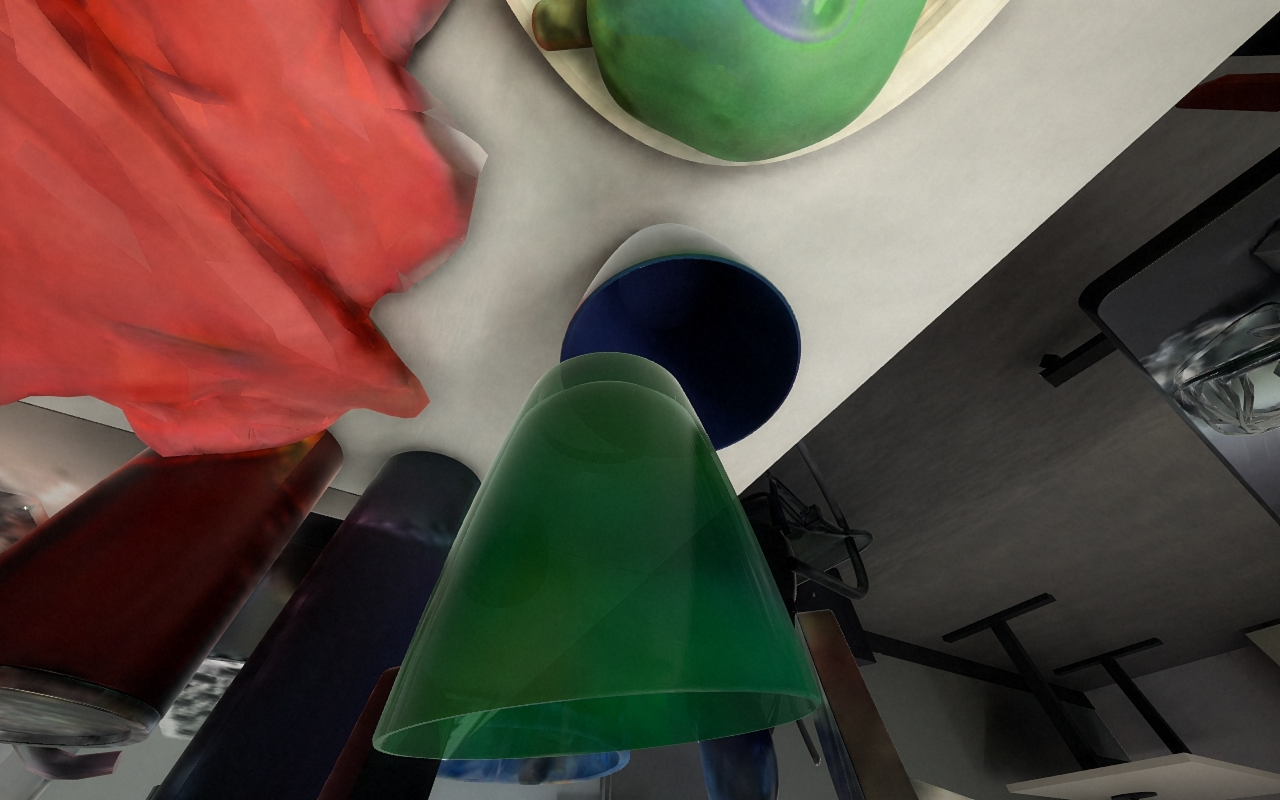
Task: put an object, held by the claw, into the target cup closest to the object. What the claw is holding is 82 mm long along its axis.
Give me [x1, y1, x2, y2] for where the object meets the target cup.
[280, 60, 1020, 800]
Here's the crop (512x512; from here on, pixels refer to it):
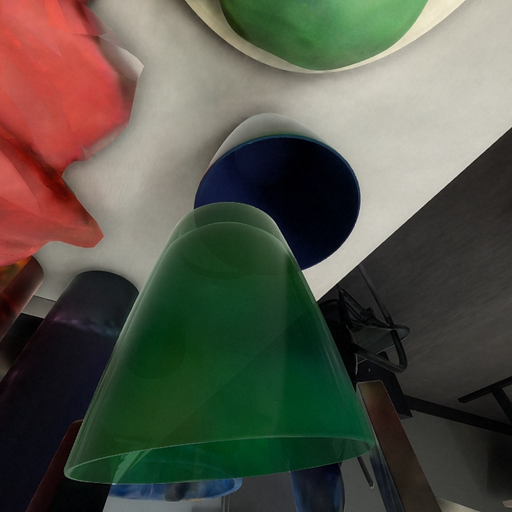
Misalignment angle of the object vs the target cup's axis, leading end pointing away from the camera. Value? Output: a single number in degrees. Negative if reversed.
-7
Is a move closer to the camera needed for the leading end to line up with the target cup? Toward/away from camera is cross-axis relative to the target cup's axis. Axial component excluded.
yes
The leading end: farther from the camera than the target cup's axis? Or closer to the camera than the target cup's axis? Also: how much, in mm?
farther, 8 mm
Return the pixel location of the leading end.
(226, 242)
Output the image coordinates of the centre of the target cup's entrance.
(277, 216)
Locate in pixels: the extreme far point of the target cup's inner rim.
(275, 272)
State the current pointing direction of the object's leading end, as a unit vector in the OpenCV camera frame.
[-0.08, -0.71, 0.70]
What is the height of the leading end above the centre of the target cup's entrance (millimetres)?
8 mm
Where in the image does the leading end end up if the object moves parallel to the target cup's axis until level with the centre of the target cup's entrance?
(227, 232)
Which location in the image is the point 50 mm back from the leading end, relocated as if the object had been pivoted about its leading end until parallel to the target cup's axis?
(220, 339)
